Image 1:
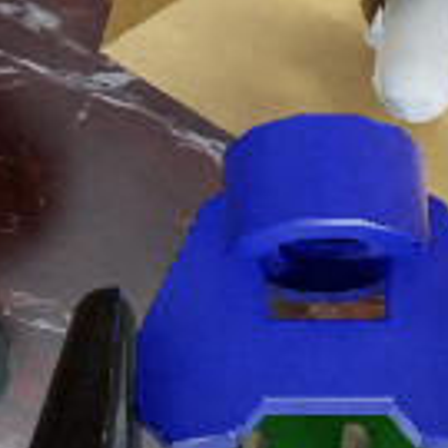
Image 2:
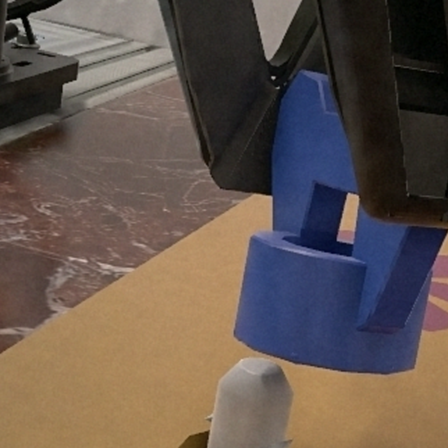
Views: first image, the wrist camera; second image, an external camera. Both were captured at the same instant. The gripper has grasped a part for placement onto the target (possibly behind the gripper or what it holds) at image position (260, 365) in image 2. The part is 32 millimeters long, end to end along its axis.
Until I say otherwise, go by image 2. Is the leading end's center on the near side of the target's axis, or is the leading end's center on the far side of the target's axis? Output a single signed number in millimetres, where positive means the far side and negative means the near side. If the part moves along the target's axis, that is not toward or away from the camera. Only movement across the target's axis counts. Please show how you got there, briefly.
Image 2: leading end at (324, 351), target at (260, 365)
Image 1: leading end at (323, 159), target at (412, 109)
Let g be the gap along the axis, d the offset away from image 2's camera, and s the offset to the right in image 2
s ≈ 7.2 mm
In image 2 it looks 2.8 mm out along the axis: 0.92 g + 0.4 d - 0.01 s = 2.8
In image 1 it looks -8.5 mm across the axis (right is positive): 0.88 d - 0.47 s = -8.5
Solving: g = 5.6 mm, d = -5.8 mm
Answer: -5.8
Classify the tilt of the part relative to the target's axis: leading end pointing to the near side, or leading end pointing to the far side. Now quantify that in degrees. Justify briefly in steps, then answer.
Leading end at (324, 351)
10 mm back along its center line: (340, 268)
If it were straight, that would be at (340, 272)
The difference has a component of 5.3 px to the far side
At about 2.75 px/mm, that's 5.3 / 2.75 = 1.9 mm
Its tail end leans asin(1.9 / 10) = 11° that way, so its leading end points to the near side
Answer: 11 degrees to the near side
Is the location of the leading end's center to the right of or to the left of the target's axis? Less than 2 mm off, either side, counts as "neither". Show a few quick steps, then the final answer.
Leading end at (324, 351), target at (260, 365)
Gap along the axis ≈ 5.6 mm
Pushed straight on, it lands at (316, 395)
Its miss has a component of 60.0 px right
Scale that way ≈ 8.38 px/mm
Offset = 60.0 / 8.38 = 7.2 mm
Answer: right
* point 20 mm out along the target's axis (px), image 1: (386, 274)
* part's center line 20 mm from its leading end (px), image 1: (326, 336)
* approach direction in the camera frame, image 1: [0.16, -0.87, 0.47]
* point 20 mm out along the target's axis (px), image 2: (289, 210)
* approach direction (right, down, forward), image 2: [-0.21, 0.93, 0.29]
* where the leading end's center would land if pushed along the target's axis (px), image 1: (331, 116)
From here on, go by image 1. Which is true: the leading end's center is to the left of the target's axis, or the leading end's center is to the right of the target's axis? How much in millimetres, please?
8.4 mm left
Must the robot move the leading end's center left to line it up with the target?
no
